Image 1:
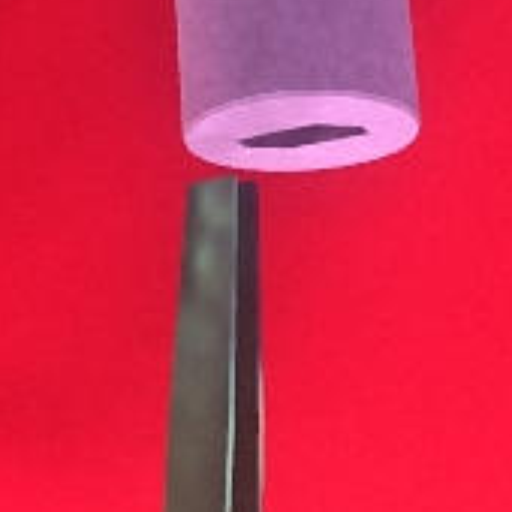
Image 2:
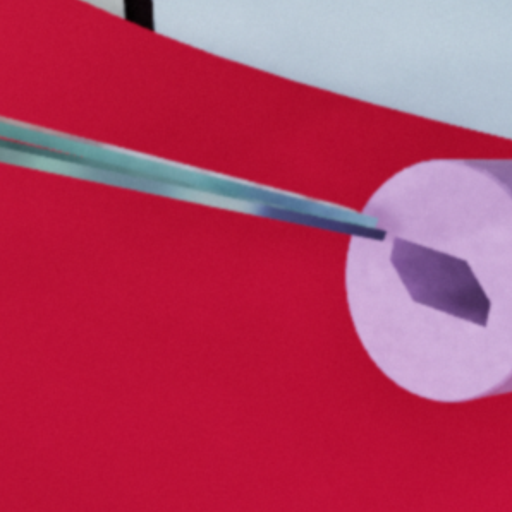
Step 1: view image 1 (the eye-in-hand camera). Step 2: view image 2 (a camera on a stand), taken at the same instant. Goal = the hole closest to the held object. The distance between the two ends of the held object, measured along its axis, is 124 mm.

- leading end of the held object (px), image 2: (362, 223)
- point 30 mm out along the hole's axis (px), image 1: (321, 433)
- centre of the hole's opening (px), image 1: (302, 136)
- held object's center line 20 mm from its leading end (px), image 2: (224, 190)
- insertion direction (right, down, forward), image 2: [0.58, -0.02, 0.81]
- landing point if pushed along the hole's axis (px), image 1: (220, 139)
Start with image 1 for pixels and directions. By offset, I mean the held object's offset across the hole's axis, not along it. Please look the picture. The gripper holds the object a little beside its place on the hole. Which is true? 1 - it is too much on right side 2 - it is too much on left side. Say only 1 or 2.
2
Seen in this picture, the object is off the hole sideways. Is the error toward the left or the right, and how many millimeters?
Toward the left, 7.9 mm
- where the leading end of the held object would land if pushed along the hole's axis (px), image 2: (390, 221)
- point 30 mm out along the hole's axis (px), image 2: (219, 302)
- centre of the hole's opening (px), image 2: (439, 281)
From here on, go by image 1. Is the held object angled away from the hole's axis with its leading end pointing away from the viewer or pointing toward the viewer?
away
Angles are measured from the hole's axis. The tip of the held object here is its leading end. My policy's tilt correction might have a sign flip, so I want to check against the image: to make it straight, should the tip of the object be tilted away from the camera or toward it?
The tip should be tilted toward the camera.
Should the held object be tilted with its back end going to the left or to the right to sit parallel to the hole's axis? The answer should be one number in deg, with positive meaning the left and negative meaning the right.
-4
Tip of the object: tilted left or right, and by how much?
Right by 4°
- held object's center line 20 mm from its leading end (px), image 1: (216, 373)
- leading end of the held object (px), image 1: (222, 180)
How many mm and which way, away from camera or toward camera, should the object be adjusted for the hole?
0.6 mm away from the camera.
